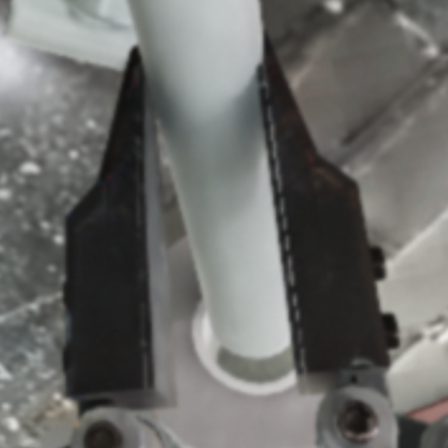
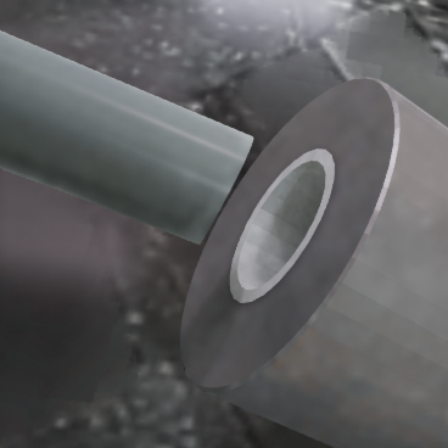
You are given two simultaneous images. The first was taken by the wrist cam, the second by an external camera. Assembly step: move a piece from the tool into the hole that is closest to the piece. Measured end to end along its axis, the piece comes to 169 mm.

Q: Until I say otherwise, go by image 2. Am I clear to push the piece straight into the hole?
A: No. Tilt the piece's tail end 8 deg toward the top of the picture and 13 deg toward the viewer, pivoting on its leading end. Then slide it straight in.
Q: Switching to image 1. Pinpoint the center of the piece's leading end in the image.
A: (253, 321)
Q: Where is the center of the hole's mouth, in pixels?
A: (255, 331)
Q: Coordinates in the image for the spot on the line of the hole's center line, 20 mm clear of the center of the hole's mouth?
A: (250, 307)
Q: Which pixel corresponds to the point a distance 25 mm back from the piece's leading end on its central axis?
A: (241, 261)
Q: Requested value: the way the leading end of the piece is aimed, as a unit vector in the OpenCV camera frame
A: [0.18, 0.72, 0.67]
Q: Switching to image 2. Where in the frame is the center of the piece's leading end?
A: (230, 191)
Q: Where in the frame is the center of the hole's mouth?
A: (280, 223)
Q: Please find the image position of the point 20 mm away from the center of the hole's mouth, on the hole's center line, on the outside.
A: (188, 171)
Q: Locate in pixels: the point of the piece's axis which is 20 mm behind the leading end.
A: (120, 149)
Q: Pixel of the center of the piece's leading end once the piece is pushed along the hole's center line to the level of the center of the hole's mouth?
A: (283, 222)
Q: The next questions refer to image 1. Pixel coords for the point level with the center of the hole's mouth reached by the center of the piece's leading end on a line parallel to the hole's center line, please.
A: (255, 334)
